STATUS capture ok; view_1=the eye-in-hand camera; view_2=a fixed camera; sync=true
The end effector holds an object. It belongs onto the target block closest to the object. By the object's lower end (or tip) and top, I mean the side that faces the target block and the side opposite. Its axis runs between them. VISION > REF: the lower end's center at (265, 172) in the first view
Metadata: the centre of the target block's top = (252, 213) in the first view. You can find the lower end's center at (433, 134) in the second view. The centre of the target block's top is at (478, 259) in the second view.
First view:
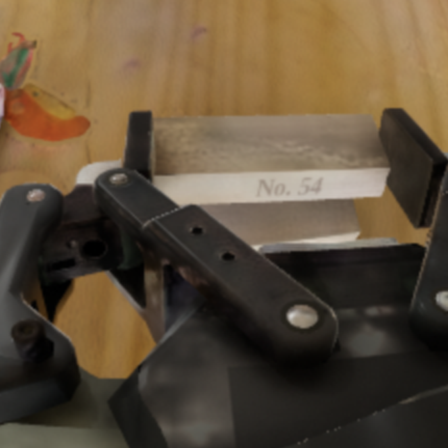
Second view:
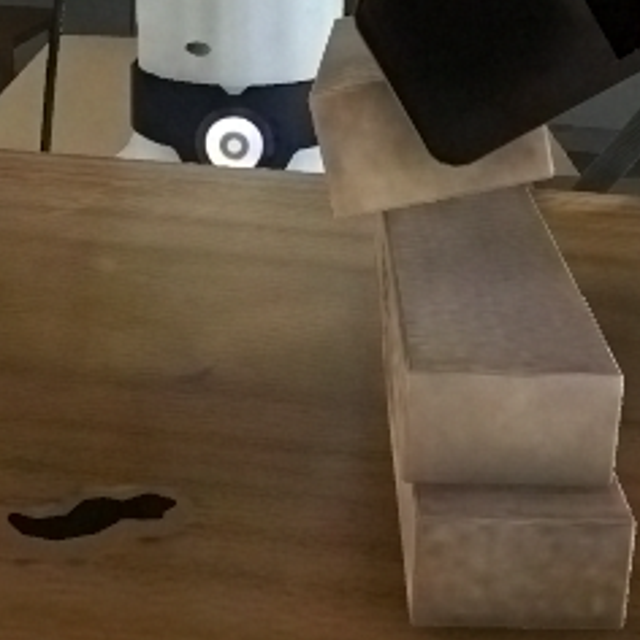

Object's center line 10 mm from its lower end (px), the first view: (269, 151)
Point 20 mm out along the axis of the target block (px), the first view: (257, 188)
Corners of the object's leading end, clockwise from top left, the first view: (149, 148), (361, 143), (381, 197), (149, 206)
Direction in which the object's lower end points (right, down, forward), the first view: [-0.02, 0.70, 0.71]
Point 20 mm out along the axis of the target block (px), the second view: (488, 119)
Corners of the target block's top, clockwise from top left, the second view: (375, 178), (529, 182), (629, 377), (404, 372)
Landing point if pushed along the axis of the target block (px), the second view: (426, 248)
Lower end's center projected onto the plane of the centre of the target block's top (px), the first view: (260, 194)

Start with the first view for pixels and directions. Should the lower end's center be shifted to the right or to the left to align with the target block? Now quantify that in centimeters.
0.11 cm left

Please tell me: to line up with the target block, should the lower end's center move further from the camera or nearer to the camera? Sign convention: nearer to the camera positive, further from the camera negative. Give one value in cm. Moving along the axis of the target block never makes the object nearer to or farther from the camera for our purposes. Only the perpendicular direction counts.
+0.79

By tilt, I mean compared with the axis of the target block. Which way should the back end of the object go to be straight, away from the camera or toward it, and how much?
Toward the camera, 15 degrees.

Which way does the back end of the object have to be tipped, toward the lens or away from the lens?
Toward the lens

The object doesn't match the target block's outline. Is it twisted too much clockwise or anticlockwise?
clockwise

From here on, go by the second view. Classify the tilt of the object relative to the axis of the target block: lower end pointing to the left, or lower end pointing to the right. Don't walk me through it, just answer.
Right

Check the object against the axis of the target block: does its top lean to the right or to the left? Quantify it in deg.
14° left

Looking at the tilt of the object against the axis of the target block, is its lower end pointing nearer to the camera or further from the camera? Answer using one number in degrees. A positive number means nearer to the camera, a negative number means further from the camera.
+3
